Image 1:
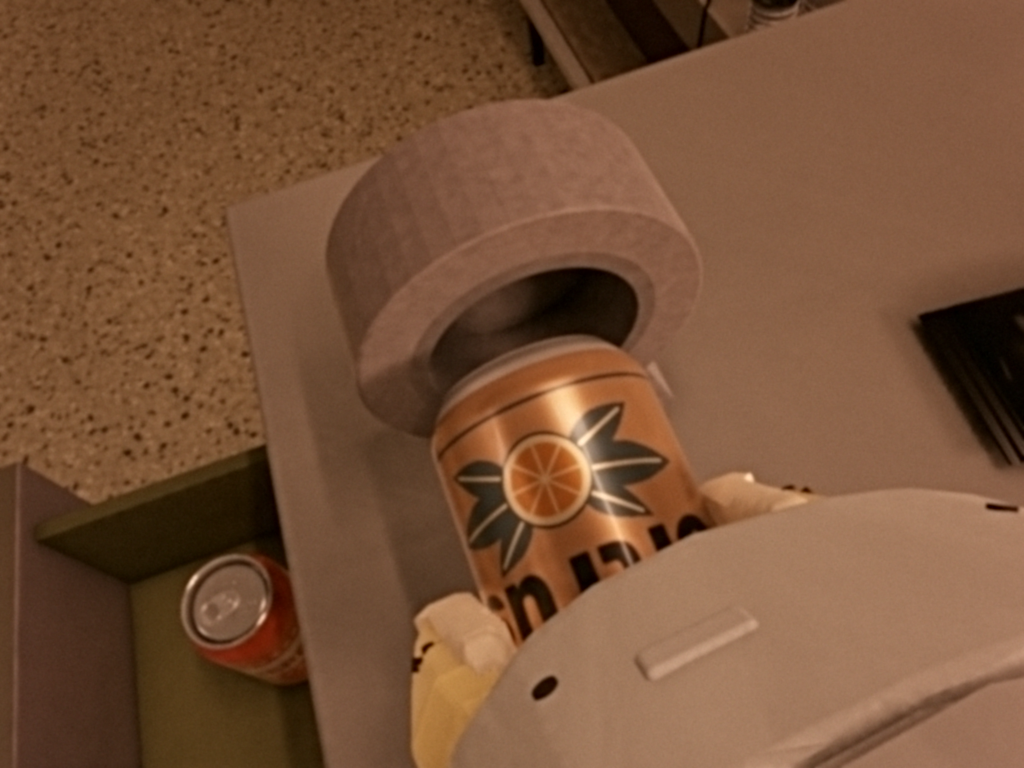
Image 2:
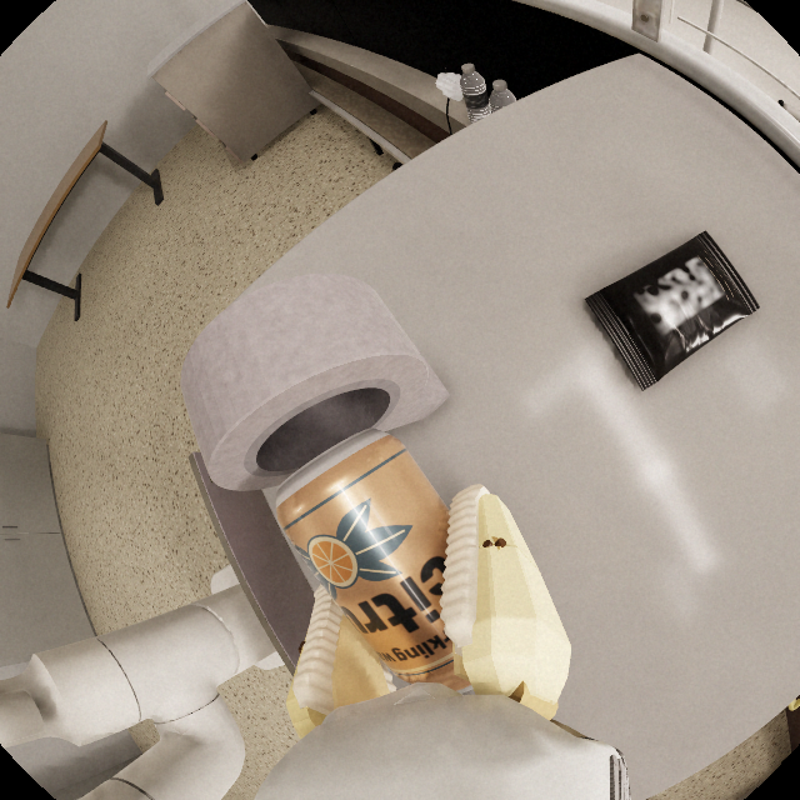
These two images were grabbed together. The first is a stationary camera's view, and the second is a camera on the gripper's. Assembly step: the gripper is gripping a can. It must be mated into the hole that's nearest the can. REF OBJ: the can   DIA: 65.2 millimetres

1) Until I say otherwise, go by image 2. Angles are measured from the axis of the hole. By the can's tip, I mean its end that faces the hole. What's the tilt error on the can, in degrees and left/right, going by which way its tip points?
5° left
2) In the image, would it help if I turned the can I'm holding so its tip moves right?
Yes
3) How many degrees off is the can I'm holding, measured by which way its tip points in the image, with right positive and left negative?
-5°
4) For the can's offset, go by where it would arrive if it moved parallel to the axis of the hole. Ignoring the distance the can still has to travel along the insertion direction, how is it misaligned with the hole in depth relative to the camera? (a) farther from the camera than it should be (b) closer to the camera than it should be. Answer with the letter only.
a
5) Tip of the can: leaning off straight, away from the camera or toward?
Toward
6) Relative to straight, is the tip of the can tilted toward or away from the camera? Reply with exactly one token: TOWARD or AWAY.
TOWARD
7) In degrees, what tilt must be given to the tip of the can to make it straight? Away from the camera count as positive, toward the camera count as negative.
+9°
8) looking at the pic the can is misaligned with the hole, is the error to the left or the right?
to the left
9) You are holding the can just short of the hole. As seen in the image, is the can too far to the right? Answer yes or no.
No
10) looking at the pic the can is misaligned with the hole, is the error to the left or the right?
to the left
